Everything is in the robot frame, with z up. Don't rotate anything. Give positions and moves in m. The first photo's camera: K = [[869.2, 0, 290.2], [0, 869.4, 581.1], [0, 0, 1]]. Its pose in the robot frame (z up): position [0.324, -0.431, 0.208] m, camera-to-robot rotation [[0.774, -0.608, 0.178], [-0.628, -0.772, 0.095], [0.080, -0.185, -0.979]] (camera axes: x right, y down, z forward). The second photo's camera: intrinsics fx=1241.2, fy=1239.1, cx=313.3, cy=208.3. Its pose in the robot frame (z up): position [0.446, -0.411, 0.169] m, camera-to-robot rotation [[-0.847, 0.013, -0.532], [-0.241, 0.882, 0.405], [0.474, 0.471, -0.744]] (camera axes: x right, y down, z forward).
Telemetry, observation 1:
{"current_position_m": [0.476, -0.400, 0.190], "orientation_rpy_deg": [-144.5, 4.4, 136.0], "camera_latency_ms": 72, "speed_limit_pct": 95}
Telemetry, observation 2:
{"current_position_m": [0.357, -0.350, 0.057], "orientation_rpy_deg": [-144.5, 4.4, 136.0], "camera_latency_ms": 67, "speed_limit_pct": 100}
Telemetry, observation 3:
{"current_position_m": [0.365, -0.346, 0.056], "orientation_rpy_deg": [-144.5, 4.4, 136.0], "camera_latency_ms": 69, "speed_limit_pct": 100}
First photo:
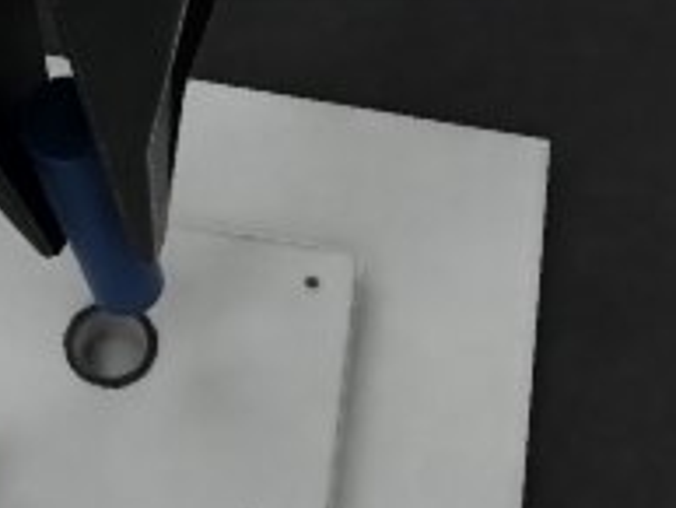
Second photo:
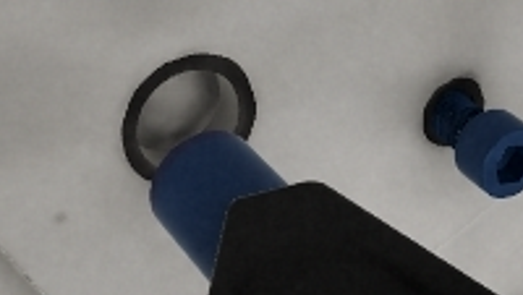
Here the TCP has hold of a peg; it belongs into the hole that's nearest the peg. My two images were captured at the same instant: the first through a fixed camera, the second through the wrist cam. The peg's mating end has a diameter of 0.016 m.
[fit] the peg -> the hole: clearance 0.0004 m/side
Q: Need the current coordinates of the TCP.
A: [0.365, -0.346, 0.056]
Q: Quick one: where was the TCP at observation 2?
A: [0.357, -0.350, 0.057]
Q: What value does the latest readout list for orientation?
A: [-144.5, 4.4, 136.0]
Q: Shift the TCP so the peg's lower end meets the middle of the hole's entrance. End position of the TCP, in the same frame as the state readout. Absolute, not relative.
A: [0.358, -0.346, 0.036]
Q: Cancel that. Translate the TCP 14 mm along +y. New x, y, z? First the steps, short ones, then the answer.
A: Now at [0.365, -0.346, 0.056]
Move by [0.000, 0.014, 0.000]
x: 0.365 + 0.000 = 0.365
y: -0.346 + 0.014 = -0.332
z: 0.056 + 0.000 = 0.056
=> [0.365, -0.332, 0.056]
